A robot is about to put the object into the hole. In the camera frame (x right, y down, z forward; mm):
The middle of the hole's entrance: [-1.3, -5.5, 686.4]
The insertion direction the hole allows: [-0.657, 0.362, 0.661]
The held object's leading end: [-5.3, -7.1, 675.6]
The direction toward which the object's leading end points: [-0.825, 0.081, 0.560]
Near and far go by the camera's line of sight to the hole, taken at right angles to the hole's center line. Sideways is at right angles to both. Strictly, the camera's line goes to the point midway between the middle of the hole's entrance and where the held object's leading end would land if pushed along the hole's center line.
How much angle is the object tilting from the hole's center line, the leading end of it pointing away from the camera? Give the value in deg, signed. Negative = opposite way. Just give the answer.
-5

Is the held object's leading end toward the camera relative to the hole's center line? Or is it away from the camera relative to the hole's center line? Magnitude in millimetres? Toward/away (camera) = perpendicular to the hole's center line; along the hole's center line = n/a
Toward, 9.8 mm

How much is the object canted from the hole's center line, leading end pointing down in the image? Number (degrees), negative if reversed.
-19
